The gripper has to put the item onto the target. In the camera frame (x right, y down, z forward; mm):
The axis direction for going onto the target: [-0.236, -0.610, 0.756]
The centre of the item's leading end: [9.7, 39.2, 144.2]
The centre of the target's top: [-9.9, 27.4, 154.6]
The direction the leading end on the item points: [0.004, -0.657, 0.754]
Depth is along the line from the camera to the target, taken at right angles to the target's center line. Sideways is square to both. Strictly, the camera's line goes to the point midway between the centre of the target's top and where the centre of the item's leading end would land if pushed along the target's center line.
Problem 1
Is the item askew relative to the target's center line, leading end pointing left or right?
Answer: Right
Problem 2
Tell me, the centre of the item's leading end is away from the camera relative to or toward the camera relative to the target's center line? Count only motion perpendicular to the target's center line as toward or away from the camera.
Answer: Away
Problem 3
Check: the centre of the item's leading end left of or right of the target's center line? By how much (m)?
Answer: Right, 0.015 m
